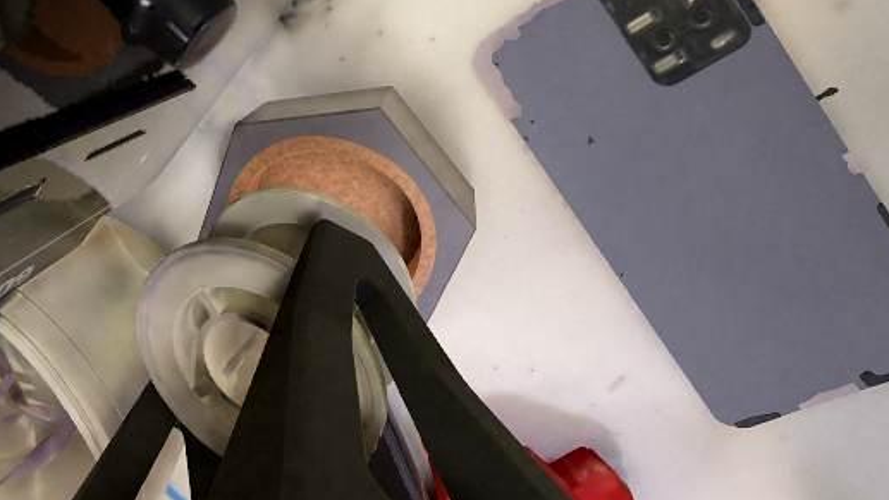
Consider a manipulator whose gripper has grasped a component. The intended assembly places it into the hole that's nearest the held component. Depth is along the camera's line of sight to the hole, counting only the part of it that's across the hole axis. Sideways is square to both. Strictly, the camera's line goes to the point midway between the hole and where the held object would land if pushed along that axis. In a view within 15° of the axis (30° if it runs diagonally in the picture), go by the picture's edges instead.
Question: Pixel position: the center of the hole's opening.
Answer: [326, 237]
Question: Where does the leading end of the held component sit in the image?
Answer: [303, 293]
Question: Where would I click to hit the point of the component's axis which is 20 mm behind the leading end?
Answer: [267, 337]
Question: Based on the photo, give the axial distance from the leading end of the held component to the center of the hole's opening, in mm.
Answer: 38.6
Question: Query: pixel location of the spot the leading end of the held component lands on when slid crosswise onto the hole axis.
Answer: [294, 302]
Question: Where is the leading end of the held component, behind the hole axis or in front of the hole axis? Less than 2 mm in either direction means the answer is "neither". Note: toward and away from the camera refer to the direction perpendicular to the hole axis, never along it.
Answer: In front
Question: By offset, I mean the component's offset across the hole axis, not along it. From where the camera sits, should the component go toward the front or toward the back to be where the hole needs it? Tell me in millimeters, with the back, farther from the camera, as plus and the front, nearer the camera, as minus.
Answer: +3.7 mm
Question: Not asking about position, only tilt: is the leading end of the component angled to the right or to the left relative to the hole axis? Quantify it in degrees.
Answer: 9° right
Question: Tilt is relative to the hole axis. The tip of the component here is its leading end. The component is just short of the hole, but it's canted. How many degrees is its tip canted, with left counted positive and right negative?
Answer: -9°
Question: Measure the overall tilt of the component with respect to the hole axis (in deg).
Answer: 10
